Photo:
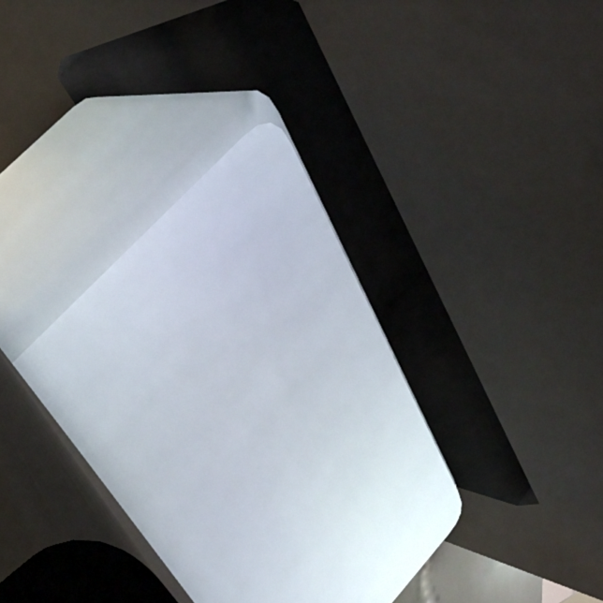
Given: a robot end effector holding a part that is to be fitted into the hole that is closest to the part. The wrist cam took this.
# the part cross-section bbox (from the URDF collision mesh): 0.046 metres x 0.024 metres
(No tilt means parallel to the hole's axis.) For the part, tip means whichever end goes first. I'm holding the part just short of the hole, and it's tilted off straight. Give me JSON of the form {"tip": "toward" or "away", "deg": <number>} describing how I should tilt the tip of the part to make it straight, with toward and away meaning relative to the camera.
{"tip": "away", "deg": 4}

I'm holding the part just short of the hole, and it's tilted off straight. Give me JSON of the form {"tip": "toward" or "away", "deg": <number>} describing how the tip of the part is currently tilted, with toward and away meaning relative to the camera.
{"tip": "toward", "deg": 4}

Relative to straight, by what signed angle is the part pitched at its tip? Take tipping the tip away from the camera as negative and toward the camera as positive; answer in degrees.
+4°

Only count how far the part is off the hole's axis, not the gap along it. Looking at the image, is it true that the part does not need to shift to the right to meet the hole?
Yes

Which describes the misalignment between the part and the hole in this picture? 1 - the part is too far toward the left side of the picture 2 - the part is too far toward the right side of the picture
2

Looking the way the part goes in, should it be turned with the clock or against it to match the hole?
Against it

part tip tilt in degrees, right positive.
2
